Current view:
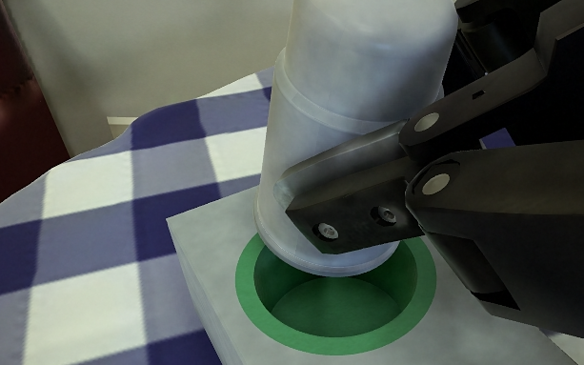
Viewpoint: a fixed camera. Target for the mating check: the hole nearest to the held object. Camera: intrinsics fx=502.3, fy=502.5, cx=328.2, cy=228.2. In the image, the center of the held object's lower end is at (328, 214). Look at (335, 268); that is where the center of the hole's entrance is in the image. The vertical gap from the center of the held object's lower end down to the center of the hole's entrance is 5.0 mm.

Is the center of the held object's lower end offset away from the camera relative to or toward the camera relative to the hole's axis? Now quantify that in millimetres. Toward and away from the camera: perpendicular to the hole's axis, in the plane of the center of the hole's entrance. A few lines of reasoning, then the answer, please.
Lower end at (328, 214), hole at (335, 268)
Gap along the axis ≈ 5.0 mm
Pushed straight in, it lands at (329, 226)
Its miss has a component of 42.5 px away from the camera
Scale that way ≈ 2.43 px/mm
Offset = 42.5 / 2.43 = 17.5 mm
=> 17.5 mm away

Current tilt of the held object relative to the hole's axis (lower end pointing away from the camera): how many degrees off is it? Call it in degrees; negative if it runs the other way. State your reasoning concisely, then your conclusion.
If it were straight, the held object would be seen about 48° from end-on
It's seen about 41° from end-on
Its upper end leans 48 - 41 = 7° toward the camera, so its lower end points away from the camera
=> 7

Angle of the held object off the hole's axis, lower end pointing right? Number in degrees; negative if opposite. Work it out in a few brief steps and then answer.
Lower end at (328, 214)
50 mm back along its center line: (362, 69)
If it were straight, that would be at (325, 52)
The difference has a component of 36.6 px right
At about 4.42 px/mm, that's 36.6 / 4.42 = 8.3 mm
Its upper end leans asin(8.3 / 50) = 10° that way, so its lower end points left
=> -10
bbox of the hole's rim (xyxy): [254, 214, 417, 337]
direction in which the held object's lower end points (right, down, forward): [-0.15, 0.62, 0.77]
